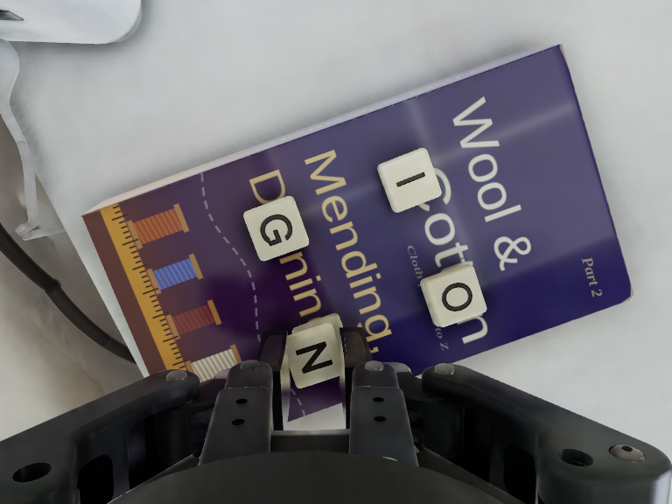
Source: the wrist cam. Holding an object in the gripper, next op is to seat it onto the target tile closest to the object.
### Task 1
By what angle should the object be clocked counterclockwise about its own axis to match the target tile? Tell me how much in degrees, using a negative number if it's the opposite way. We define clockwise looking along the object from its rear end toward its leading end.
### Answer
2
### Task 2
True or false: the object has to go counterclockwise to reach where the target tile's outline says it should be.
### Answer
True.
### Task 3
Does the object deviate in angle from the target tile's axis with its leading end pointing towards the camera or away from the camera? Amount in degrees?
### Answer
Towards, 1°
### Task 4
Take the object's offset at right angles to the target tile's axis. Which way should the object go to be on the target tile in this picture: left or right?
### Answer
right
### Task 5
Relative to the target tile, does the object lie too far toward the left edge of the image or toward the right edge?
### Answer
It lies too far toward the left edge.
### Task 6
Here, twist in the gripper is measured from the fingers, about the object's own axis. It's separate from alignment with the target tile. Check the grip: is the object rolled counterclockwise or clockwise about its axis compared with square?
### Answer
Counterclockwise
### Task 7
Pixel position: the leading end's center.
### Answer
(314, 353)
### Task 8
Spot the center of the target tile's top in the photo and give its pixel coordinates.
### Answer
(322, 345)
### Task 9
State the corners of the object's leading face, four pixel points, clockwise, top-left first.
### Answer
(280, 337), (331, 321), (347, 369), (297, 385)
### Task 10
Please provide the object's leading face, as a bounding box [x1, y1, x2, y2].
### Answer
[280, 321, 347, 385]
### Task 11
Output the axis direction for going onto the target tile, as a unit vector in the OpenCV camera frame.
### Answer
[-0.04, -0.13, 0.99]
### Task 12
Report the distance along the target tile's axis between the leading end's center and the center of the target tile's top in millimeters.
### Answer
10 mm
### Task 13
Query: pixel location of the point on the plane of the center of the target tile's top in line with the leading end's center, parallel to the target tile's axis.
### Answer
(314, 345)
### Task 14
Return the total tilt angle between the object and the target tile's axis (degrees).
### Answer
1°
